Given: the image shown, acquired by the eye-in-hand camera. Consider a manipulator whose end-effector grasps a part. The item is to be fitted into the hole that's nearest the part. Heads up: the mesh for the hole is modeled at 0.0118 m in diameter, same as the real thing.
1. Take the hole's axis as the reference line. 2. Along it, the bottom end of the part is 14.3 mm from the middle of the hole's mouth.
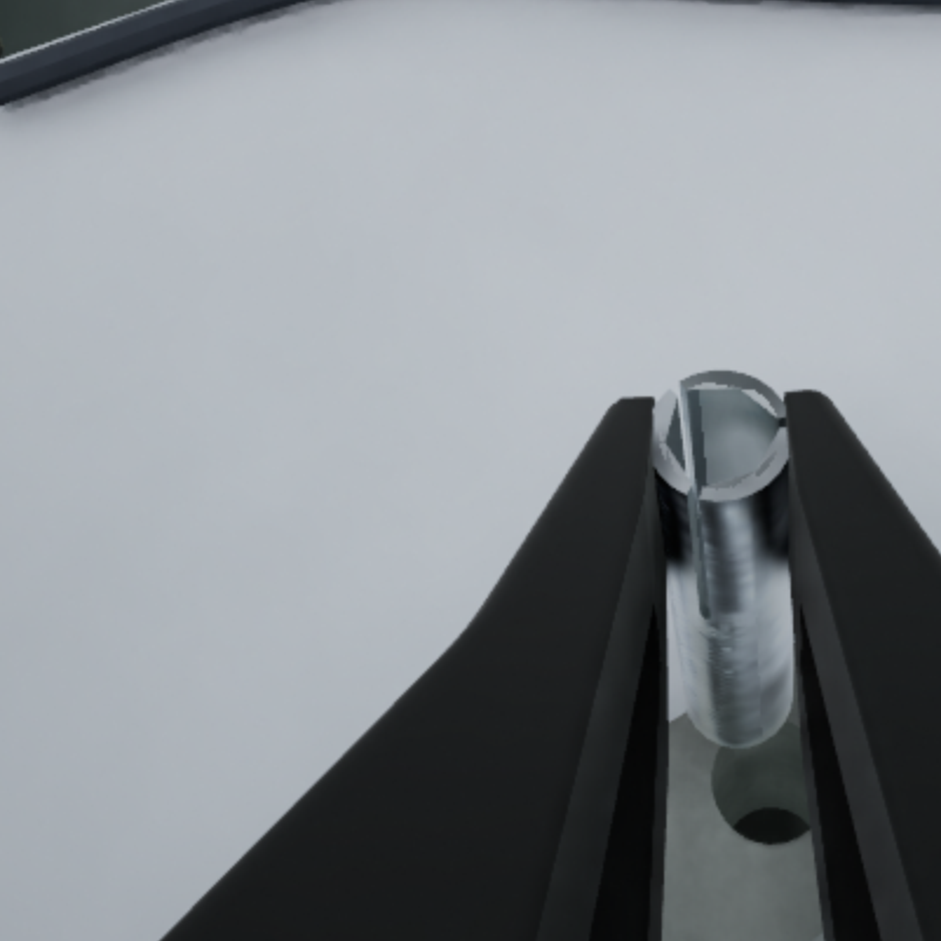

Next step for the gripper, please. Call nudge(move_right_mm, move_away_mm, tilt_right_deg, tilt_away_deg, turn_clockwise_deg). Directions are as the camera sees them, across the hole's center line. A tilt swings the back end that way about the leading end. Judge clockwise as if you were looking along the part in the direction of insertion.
nudge(2.8, -3.4, 0, 0, 0)
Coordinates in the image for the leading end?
[738, 690]
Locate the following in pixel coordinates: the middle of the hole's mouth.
[770, 779]
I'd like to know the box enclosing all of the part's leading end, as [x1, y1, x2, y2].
[683, 635, 793, 748]
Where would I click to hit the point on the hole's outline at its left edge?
[711, 781]
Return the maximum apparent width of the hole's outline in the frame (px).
127 px
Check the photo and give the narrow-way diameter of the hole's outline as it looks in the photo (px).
117 px
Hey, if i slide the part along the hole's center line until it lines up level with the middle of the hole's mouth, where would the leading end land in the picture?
[741, 744]
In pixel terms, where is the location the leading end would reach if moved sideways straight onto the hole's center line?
[769, 726]
